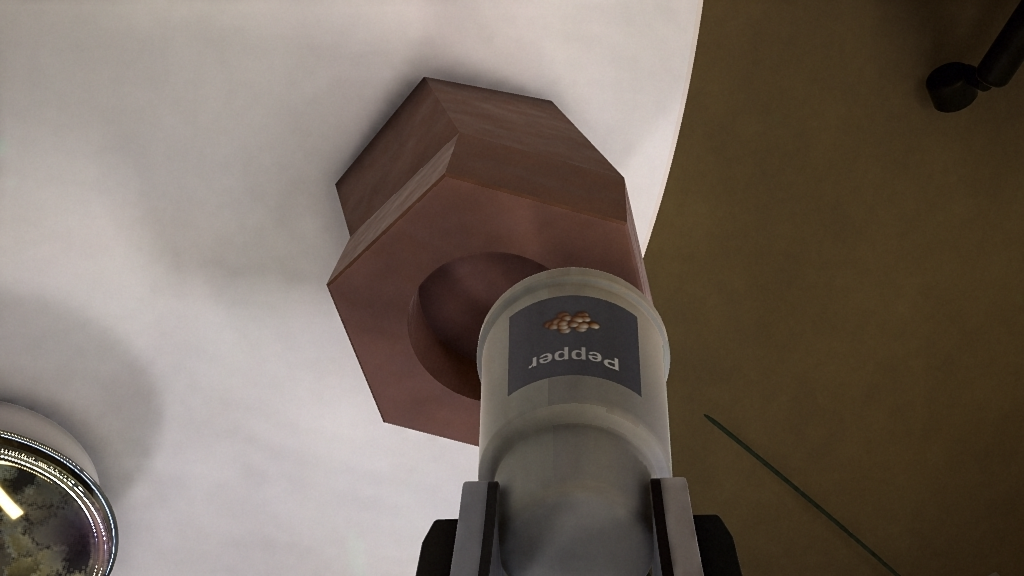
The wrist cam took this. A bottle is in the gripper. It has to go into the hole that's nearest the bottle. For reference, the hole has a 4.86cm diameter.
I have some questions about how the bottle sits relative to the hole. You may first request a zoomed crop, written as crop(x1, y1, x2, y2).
crop(200, 26, 750, 576)
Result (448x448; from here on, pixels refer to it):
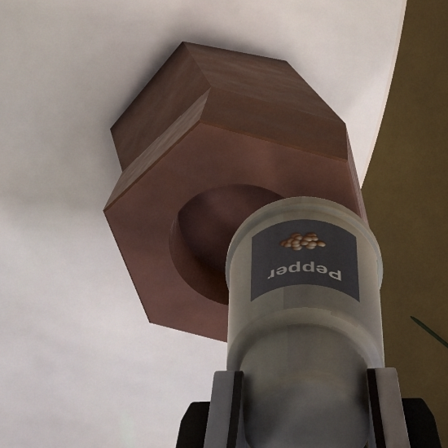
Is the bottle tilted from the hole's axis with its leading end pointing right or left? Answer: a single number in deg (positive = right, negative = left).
-1
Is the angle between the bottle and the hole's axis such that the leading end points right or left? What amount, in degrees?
Left, 1 degree
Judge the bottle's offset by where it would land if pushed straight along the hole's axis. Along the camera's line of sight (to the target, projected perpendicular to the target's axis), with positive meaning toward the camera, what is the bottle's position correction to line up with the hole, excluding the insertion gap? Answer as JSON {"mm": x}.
{"mm": -11}
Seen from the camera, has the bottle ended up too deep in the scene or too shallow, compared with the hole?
Too shallow
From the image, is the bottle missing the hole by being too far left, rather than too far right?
No
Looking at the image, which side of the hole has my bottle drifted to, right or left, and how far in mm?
Right, 20 mm
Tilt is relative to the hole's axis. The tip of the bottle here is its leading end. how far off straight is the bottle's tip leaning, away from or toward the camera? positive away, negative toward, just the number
+4°
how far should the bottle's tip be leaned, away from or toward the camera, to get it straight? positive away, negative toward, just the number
-4°
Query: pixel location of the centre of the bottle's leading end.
(303, 265)
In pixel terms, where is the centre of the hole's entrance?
(241, 248)
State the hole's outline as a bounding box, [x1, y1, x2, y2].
[169, 183, 314, 307]
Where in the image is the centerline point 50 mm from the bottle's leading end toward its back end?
(305, 369)
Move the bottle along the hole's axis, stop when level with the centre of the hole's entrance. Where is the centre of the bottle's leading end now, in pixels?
(305, 226)
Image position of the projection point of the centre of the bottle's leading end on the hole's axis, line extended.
(234, 287)
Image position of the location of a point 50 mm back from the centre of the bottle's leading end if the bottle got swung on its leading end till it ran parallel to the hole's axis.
(299, 379)
